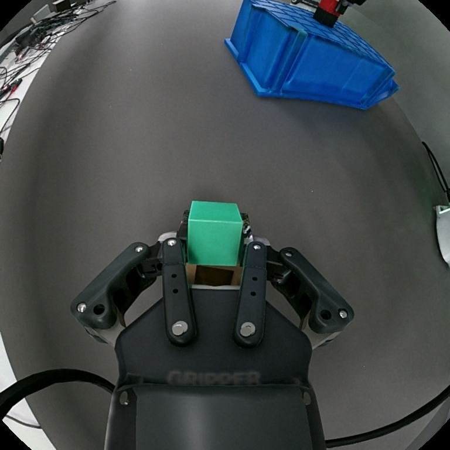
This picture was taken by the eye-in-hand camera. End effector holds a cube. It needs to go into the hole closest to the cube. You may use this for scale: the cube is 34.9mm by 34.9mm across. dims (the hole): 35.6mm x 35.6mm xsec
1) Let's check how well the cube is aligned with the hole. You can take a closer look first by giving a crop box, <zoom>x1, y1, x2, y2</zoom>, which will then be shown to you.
<zoom>130, 170, 270, 310</zoom>
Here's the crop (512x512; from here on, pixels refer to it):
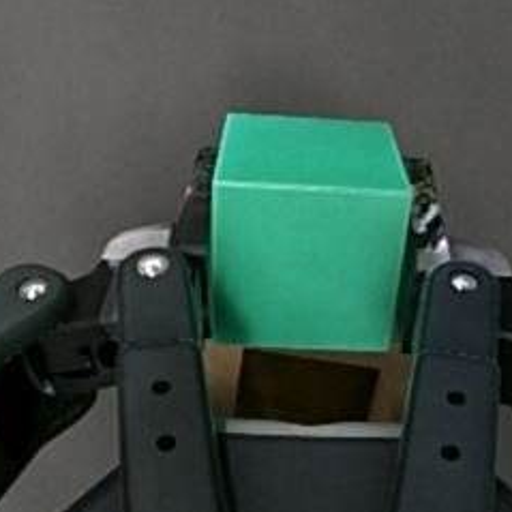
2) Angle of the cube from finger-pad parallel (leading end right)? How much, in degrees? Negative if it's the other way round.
-3
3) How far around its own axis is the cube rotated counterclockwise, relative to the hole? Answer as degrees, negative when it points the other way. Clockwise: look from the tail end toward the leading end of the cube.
2
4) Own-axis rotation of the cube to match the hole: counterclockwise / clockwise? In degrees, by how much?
2° clockwise
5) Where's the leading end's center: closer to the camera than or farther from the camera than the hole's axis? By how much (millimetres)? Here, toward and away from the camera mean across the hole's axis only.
6 mm closer
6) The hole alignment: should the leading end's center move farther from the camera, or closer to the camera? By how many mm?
6 mm farther
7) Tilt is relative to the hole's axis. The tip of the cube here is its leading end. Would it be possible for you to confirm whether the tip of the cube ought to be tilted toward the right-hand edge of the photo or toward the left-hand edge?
It ought to be tilted toward the left-hand edge.
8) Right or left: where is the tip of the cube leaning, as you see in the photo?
right
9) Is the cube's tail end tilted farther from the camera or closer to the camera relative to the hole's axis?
Closer
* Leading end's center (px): (298, 299)
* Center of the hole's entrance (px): (313, 394)
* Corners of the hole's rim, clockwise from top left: (243, 347), (380, 368), (396, 446), (232, 423)
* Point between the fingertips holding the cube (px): (306, 184)
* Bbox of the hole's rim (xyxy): [232, 347, 396, 446]
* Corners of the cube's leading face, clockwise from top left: (223, 254), (371, 261), (389, 352), (210, 345)
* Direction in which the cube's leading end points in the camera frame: [-0.10, 0.89, 0.44]
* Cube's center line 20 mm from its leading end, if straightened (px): (316, 211)
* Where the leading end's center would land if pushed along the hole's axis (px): (279, 399)
